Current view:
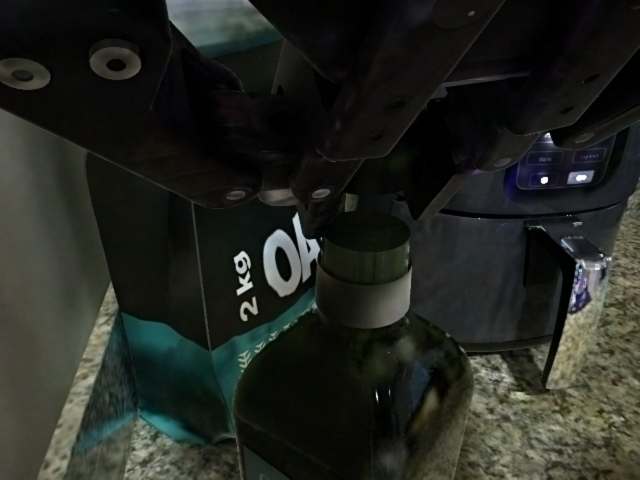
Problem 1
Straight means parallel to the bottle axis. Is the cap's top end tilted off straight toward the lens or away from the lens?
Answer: Toward the lens, 4 degrees.
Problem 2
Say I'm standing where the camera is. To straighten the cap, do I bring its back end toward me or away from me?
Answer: Away
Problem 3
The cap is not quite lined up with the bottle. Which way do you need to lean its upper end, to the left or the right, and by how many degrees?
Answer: To the right, 3°
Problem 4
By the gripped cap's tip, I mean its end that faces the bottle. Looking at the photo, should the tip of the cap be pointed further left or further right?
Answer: It should be pointed further left.
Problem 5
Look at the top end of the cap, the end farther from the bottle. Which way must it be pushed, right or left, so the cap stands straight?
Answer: Right
